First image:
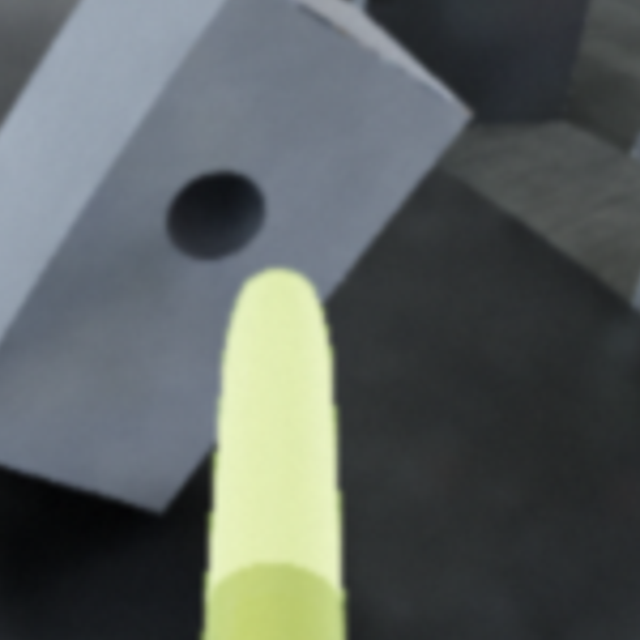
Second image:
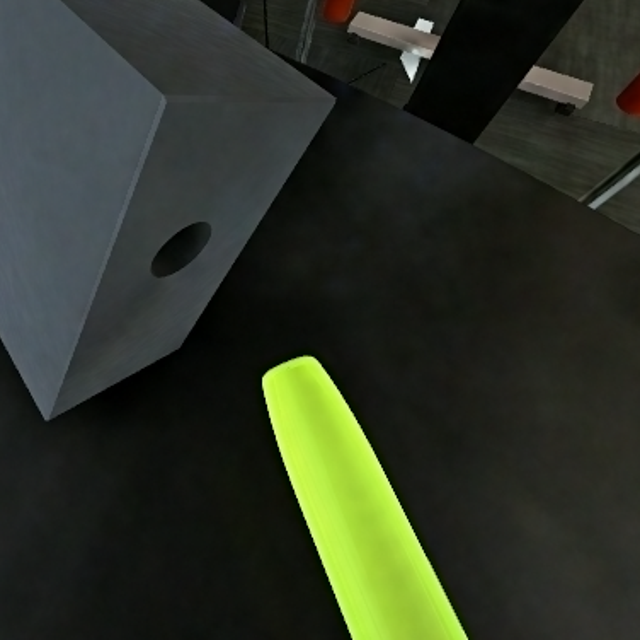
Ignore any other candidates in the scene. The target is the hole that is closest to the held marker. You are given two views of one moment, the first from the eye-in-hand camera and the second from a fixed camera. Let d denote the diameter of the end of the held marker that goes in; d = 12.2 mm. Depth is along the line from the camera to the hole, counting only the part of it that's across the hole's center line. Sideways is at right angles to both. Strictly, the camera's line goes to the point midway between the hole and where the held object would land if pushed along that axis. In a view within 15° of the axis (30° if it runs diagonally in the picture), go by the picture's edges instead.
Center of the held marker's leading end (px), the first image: x=278, y=297
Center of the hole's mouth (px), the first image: x=216, y=216
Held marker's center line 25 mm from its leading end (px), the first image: x=276, y=426
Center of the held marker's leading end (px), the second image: x=286, y=365
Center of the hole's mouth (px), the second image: x=182, y=250
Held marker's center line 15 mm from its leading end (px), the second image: x=333, y=471
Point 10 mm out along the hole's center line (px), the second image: x=215, y=288
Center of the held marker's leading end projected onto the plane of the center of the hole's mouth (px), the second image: x=177, y=241
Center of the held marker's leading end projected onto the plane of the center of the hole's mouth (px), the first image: x=214, y=190
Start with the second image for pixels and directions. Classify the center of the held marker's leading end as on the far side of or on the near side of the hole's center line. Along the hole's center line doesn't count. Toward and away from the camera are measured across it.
Near side
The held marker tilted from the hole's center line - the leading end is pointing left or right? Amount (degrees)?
18° right
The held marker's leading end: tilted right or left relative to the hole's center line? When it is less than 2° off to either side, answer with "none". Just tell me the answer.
Right
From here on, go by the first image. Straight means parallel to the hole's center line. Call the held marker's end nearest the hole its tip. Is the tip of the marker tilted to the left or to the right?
The tip is tilted to the right.
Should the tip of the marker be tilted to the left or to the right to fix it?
The tip should be tilted to the left.
